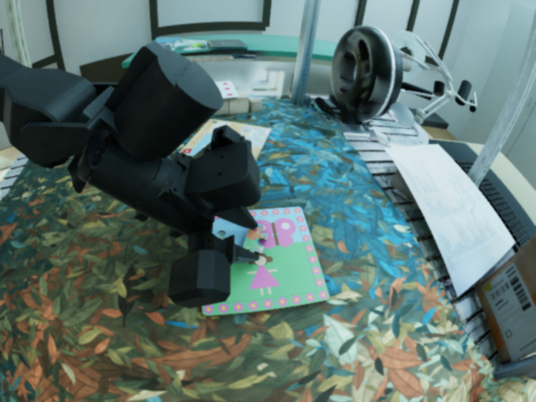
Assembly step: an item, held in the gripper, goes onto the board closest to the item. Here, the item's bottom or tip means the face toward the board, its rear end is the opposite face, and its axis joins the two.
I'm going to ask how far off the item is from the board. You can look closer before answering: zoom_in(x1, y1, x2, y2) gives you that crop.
zoom_in(140, 130, 400, 390)
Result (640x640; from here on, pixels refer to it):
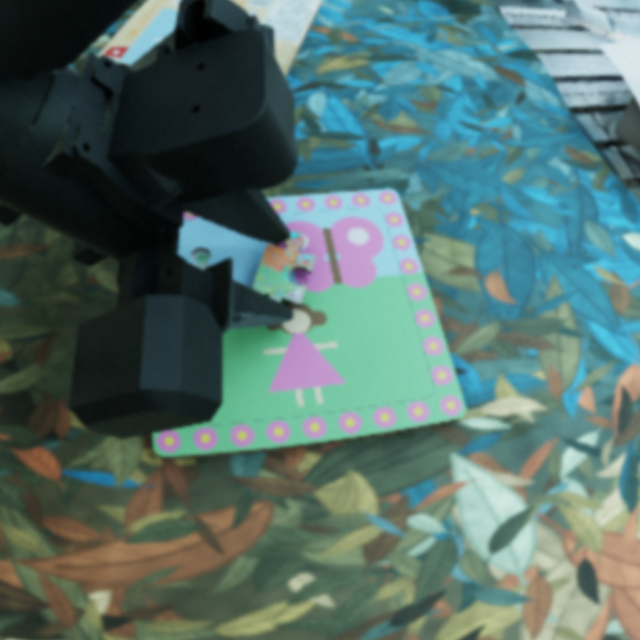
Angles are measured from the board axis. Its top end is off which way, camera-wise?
Toward the camera.
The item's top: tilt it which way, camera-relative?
Away from the camera.
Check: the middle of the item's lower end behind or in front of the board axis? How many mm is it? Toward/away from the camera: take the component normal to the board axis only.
behind, 14.7 mm
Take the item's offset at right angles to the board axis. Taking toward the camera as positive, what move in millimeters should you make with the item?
14.7 mm
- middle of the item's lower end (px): [283, 275]
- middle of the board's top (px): [293, 305]
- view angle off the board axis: 31 deg
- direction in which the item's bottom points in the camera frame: [-0.07, 0.60, 0.80]
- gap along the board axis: 4.5 mm
